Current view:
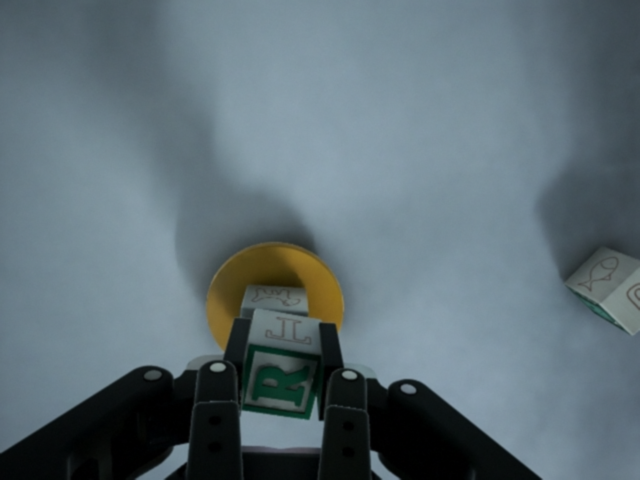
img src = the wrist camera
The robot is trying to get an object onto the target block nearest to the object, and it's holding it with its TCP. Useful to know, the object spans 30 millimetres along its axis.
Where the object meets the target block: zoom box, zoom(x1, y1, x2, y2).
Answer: zoom(160, 230, 350, 420)
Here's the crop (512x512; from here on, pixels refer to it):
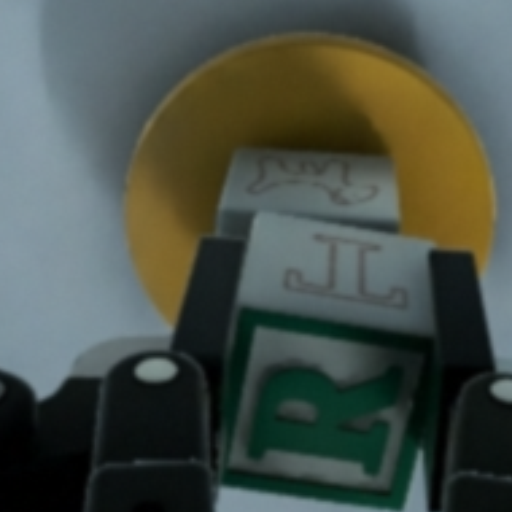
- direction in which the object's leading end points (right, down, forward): [-0.06, -0.28, 0.96]
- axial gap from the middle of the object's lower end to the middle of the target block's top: 0.06 cm
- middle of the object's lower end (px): (330, 304)
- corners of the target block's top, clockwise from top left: (215, 209), (402, 220), (387, 384), (207, 375)
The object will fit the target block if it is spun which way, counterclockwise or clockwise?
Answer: counterclockwise
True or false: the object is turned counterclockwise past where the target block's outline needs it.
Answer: False
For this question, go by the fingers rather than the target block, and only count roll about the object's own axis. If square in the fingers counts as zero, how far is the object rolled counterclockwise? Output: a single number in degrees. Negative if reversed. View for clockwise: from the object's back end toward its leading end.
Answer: -7
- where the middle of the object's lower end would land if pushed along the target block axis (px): (330, 302)
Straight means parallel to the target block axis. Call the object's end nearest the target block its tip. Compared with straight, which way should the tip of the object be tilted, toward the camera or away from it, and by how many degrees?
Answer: Away from the camera, 2°
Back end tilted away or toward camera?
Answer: away
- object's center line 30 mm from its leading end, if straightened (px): (325, 407)
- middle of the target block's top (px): (303, 299)
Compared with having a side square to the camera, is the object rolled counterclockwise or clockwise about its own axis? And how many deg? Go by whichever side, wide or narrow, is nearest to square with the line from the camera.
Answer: clockwise, 8°
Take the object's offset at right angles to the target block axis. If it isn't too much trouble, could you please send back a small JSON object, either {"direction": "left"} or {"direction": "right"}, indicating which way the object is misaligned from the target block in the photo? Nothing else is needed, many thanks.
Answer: {"direction": "right"}
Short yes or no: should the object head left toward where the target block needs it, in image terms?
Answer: Yes
